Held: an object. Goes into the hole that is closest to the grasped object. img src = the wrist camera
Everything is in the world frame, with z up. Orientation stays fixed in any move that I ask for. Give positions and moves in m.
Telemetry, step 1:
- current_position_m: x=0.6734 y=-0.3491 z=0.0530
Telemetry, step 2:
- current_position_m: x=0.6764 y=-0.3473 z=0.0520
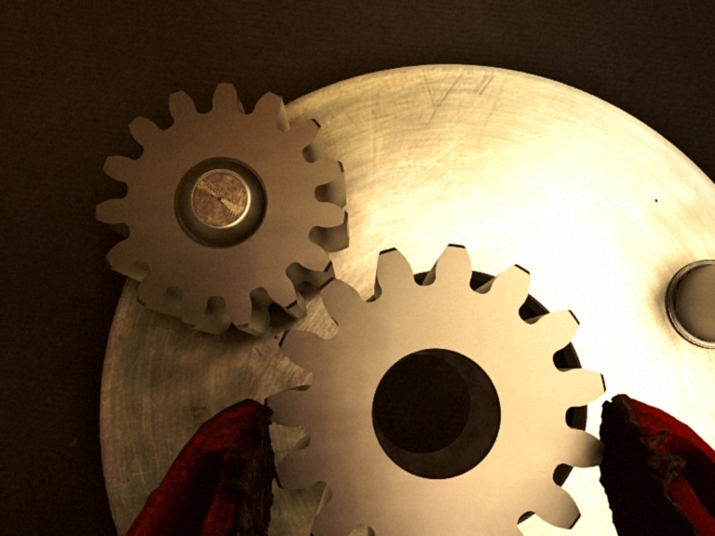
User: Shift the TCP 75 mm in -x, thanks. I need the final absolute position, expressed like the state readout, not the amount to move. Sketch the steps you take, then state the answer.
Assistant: Now at x=0.6764 y=-0.3473 z=0.0520
Move by x=-0.0750 y=0.0000 z=0.0000
x: 0.6764 - 0.0750 = 0.6014
y: -0.3473 + 0.0000 = -0.3473
z: 0.0520 + 0.0000 = 0.0520
Answer: x=0.6014 y=-0.3473 z=0.0520
